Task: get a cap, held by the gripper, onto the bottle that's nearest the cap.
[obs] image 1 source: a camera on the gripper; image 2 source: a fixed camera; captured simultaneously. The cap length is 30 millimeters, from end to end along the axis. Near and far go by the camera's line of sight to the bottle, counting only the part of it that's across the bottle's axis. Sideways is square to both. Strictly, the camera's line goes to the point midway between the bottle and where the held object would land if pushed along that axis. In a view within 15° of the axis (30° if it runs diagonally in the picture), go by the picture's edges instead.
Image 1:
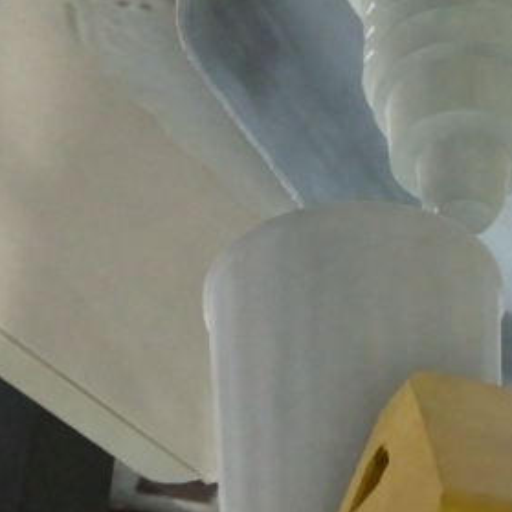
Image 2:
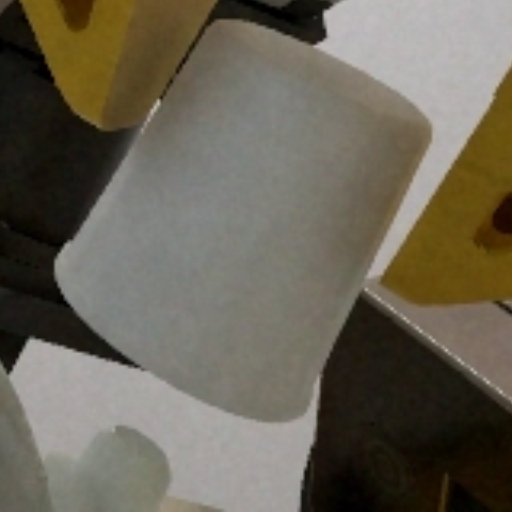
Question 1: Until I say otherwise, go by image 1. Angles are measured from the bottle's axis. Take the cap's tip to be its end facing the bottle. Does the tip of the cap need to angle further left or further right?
Further right
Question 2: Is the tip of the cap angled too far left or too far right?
Too far left
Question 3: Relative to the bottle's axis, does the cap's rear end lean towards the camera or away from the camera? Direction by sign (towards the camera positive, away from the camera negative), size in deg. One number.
0
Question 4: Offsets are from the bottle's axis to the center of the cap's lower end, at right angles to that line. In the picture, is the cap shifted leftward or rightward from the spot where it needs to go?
It's shifted leftward.
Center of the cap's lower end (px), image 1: [353, 292]
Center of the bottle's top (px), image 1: [463, 218]
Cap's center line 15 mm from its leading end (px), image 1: [358, 450]
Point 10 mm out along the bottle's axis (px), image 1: [462, 315]
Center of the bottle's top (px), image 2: [141, 443]
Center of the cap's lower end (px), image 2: [174, 334]
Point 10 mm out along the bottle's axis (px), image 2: [190, 353]
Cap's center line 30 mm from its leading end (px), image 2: [321, 69]
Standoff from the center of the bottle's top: 8.1 mm
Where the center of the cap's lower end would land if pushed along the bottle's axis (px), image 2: [136, 403]
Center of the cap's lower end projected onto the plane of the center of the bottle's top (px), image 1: [356, 214]
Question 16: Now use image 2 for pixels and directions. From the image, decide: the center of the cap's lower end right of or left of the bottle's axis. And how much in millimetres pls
Left, 1.9 mm
